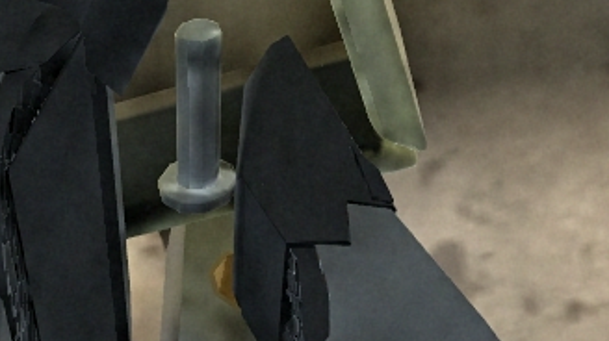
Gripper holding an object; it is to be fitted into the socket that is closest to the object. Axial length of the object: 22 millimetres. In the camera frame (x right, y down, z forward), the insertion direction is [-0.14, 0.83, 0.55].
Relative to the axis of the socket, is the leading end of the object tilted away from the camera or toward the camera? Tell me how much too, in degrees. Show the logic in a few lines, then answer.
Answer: If it were straight, the object would be seen about 55° from end-on
It's seen about 49° from end-on
Its tail end leans 55 - 49 = 6° toward the camera, so its leading end points away from the camera
Answer: away, 6°
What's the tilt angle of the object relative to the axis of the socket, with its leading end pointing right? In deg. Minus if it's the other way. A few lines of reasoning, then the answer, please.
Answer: Leading end at (198, 189)
20 mm back along its center line: (198, 51)
If it were straight, that would be at (225, 44)
The difference has a component of 24.5 px left
At about 9.07 px/mm, that's 24.5 / 9.07 = 2.7 mm
Its tail end leans asin(2.7 / 20) = 8° that way, so its leading end points right
Answer: +8
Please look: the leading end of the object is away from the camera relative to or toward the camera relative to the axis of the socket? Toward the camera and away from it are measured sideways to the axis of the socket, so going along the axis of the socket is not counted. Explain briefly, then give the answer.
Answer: Leading end at (198, 189), socket at (263, 279)
Gap along the axis ≈ 10.6 mm
Pushed straight in, it lands at (185, 257)
Its miss has a component of 4.8 px away from the camera
Scale that way ≈ 4.99 px/mm
Offset = 4.8 / 4.99 = 1.0 mm
Answer: away
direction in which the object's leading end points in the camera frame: [0.01, 0.78, 0.63]
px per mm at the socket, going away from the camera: 5.0
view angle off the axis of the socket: 51°
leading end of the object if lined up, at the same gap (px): (279, 211)
